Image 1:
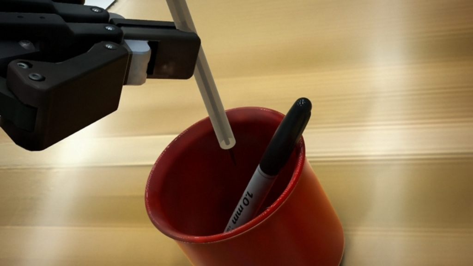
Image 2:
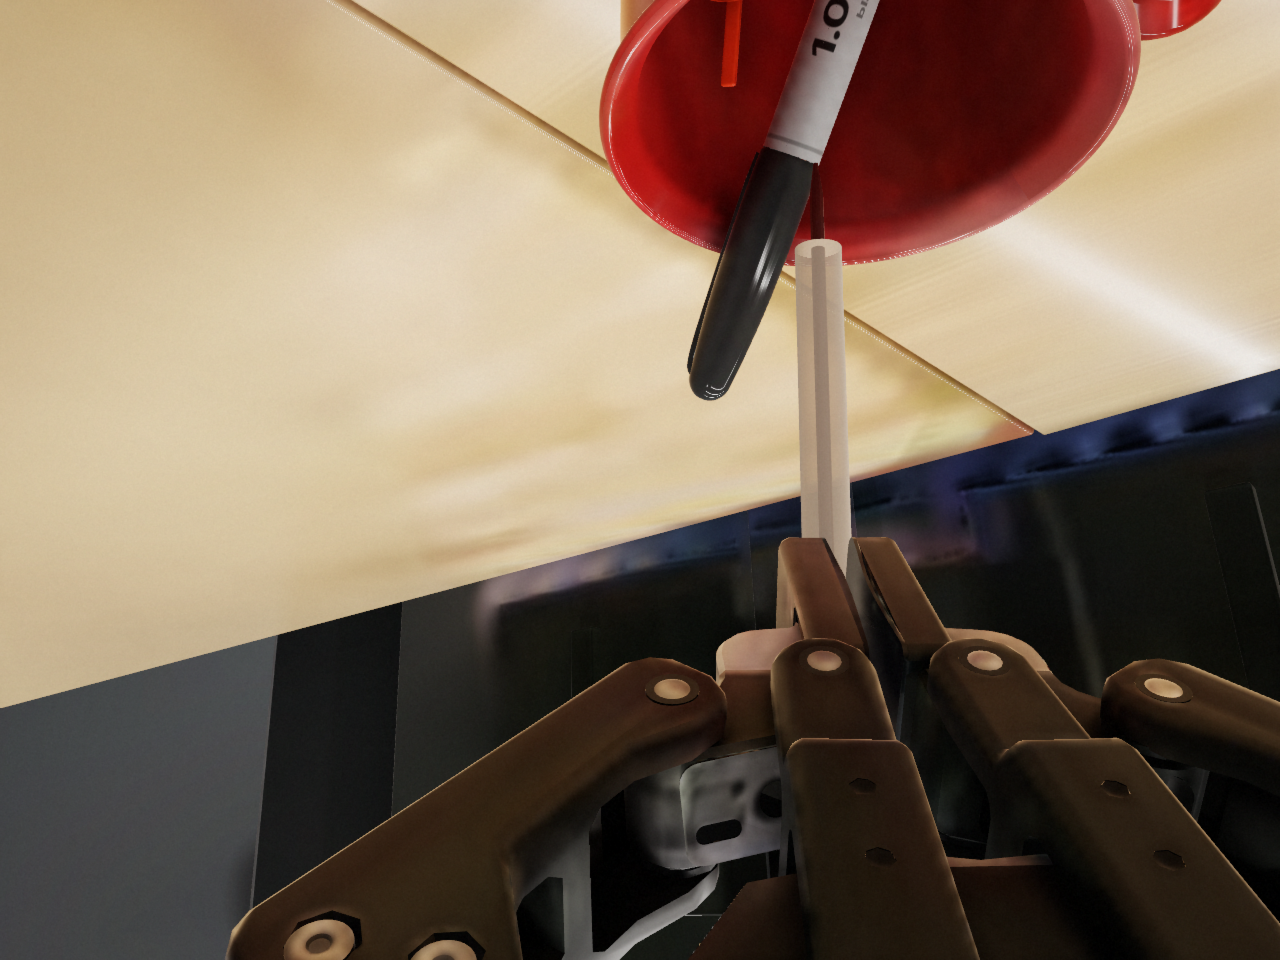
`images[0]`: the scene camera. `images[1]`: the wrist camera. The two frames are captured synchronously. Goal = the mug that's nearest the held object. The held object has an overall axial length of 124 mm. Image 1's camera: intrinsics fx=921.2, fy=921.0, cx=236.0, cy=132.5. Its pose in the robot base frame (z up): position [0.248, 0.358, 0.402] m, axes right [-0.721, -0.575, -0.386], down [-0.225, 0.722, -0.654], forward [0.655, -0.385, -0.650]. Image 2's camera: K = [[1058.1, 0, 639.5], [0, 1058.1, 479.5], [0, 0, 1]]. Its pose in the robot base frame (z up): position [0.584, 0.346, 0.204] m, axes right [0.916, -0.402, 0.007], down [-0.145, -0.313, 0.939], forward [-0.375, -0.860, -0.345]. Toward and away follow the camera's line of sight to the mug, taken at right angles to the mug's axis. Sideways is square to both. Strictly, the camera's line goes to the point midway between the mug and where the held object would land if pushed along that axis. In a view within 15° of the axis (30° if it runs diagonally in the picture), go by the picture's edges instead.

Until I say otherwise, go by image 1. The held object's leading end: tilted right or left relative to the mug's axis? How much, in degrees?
Left, 9°

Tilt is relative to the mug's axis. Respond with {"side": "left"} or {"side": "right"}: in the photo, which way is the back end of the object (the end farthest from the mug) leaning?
{"side": "right"}

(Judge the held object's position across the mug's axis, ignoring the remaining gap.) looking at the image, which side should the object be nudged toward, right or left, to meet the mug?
left

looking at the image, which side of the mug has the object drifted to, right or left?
right

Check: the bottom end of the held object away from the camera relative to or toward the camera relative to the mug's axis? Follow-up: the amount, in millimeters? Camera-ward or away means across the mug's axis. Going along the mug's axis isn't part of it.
Toward, 5.8 mm

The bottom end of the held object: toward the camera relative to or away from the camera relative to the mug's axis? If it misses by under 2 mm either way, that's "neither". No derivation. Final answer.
Toward
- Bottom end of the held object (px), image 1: (236, 166)
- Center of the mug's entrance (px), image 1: (221, 169)
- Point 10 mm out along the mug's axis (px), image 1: (214, 156)
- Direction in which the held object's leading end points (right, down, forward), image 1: [0.25, 0.72, 0.64]
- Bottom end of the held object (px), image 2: (815, 163)
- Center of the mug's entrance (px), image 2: (858, 130)
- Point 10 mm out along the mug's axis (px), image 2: (862, 180)
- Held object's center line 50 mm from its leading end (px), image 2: (823, 439)
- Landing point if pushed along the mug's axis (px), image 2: (814, 154)
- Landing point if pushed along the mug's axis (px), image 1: (237, 168)

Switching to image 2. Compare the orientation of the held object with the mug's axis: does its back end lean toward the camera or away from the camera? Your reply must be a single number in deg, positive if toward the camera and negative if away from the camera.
-8

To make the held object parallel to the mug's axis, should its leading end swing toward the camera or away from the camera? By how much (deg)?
Away, 8°
